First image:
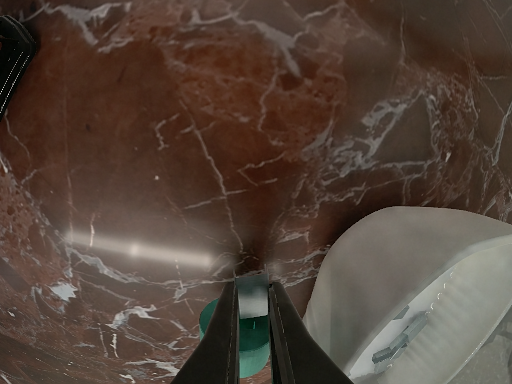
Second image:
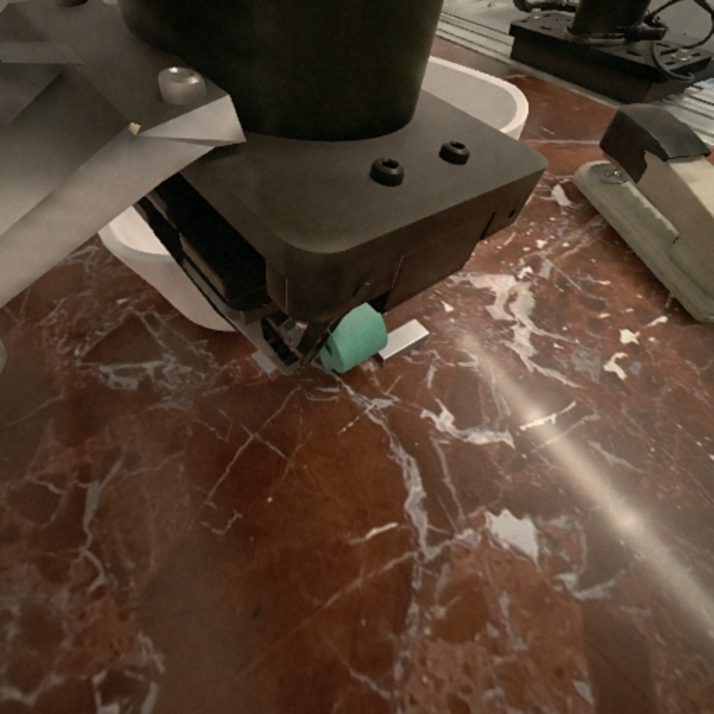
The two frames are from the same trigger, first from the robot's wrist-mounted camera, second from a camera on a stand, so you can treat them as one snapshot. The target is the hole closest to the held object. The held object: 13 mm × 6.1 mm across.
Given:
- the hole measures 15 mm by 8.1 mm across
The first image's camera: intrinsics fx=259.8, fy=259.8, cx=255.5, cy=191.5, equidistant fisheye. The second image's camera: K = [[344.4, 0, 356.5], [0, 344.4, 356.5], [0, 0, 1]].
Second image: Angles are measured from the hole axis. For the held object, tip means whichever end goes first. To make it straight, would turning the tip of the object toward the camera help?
Yes
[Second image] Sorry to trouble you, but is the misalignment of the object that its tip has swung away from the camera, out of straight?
Yes
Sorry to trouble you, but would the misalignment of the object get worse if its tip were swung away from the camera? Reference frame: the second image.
Yes
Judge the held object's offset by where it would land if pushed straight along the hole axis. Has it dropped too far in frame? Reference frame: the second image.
No
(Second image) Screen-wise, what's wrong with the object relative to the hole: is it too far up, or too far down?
It's too far up on the screen.
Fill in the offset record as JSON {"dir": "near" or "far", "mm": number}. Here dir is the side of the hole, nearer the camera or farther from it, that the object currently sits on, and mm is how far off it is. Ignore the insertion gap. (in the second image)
{"dir": "far", "mm": 3.1}
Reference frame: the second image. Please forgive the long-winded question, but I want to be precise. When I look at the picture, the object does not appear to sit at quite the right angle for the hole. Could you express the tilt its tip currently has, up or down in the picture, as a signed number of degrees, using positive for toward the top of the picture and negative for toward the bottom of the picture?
+8°
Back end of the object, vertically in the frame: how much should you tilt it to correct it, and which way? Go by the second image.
8°, up
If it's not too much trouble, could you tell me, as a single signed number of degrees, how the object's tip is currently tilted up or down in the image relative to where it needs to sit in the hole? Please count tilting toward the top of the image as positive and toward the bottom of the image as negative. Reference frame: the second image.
+8°
